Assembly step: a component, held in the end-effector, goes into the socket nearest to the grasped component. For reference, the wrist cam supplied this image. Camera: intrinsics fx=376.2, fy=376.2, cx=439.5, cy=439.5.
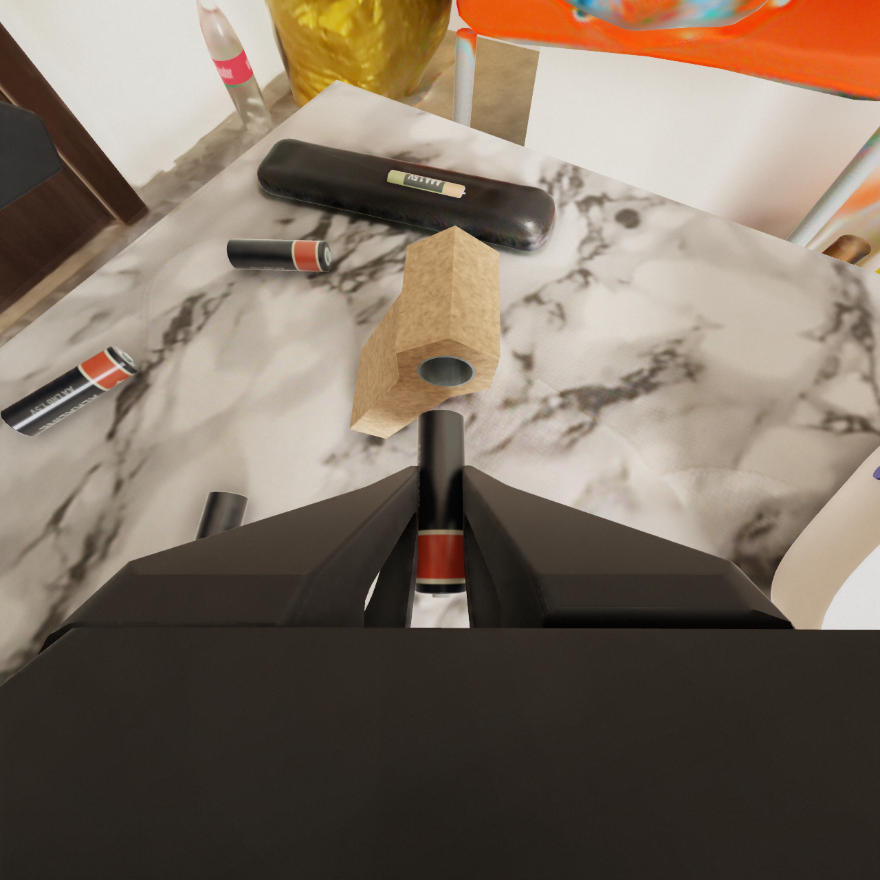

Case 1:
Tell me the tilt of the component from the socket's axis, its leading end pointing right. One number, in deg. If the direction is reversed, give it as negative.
-3

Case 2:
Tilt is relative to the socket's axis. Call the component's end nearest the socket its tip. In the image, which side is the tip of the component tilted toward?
Left

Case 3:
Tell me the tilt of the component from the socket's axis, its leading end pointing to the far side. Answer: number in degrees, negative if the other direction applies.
-4

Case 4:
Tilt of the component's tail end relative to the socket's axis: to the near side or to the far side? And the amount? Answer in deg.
4° to the far side

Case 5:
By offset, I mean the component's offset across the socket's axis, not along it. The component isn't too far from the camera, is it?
Yes, it is.

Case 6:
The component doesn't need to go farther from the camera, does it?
No, it doesn't.
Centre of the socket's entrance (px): (446, 372)
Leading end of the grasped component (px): (440, 417)
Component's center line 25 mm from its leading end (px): (440, 500)
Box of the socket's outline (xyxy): [419, 357, 472, 386]
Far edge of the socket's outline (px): (445, 385)
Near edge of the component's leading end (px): (441, 408)
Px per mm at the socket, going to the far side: 1.9
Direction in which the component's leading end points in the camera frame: [0.00, -0.95, 0.30]
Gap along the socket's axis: 10.2 mm
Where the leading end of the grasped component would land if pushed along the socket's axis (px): (442, 387)
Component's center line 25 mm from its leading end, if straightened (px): (436, 499)
